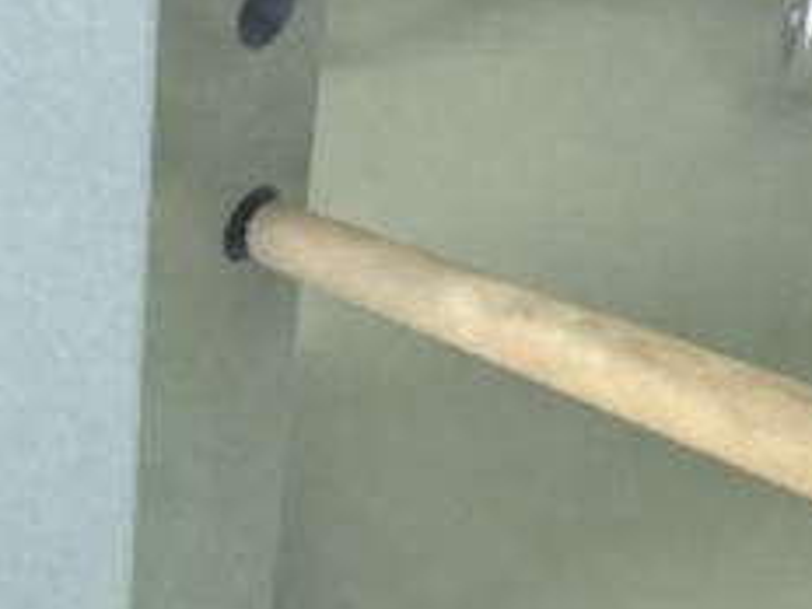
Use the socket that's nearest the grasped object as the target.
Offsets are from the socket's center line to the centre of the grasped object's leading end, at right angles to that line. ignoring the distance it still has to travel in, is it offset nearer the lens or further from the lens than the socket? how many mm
nearer the lens, 2.2 mm
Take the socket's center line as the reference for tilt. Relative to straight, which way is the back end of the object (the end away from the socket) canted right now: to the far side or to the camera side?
Camera side
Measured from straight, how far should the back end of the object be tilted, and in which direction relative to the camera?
9°, away from the camera
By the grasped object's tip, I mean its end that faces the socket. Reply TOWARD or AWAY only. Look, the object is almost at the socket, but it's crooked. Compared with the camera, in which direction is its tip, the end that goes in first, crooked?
AWAY
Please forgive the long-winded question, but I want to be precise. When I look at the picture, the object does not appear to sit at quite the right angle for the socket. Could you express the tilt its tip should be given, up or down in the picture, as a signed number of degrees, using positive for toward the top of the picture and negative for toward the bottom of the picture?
+6°
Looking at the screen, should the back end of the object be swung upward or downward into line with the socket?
downward
